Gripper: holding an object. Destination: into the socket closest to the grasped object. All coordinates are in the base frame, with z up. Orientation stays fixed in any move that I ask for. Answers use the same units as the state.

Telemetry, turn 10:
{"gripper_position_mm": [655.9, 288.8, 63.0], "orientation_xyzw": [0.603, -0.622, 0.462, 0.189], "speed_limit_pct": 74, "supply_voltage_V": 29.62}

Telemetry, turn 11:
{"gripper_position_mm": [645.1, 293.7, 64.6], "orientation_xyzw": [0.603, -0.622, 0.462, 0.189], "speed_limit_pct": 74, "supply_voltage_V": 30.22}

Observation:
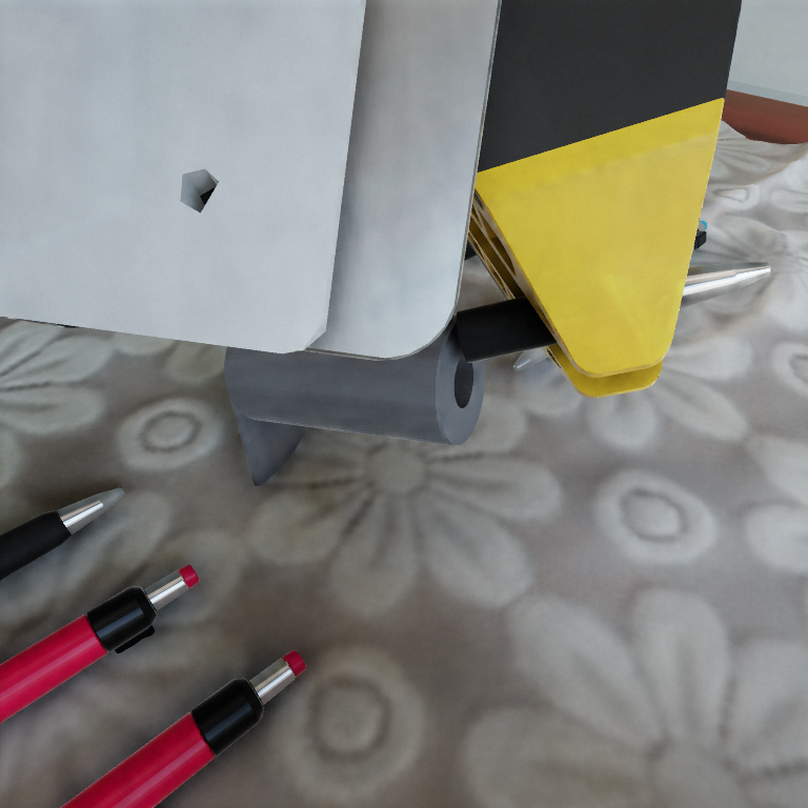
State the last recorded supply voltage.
30.22 V
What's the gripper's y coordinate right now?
293.7 mm
